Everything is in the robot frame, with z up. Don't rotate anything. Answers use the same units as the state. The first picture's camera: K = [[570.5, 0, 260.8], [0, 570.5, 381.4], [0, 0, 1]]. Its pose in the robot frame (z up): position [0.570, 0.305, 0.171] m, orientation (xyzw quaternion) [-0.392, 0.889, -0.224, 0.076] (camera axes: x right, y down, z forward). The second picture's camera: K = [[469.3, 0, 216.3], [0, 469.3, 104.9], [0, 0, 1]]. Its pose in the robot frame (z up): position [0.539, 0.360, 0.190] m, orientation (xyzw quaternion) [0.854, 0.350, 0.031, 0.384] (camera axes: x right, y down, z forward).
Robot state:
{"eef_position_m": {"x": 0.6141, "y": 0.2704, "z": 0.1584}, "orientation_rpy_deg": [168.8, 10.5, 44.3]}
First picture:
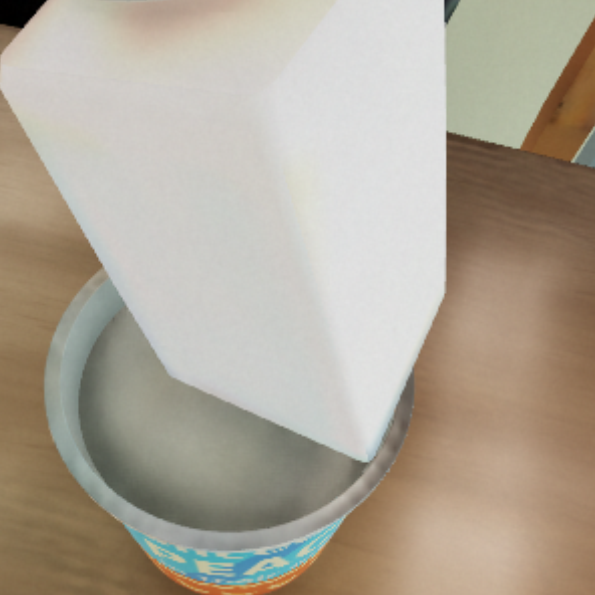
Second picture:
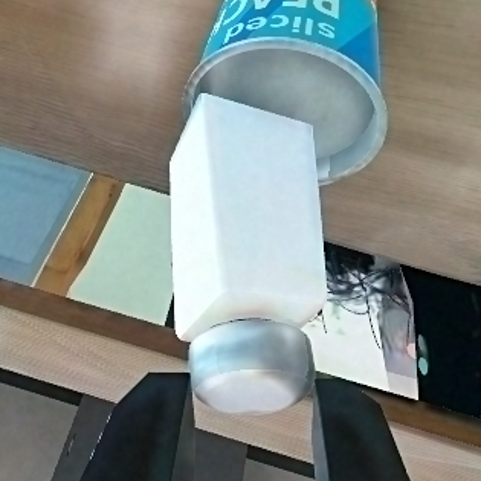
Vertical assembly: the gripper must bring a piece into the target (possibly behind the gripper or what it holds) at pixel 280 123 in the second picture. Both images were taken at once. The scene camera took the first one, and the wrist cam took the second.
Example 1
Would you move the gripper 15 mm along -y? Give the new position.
{"x": 0.6141, "y": 0.2554, "z": 0.1584}

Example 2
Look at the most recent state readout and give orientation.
[168.8, 10.5, 44.3]
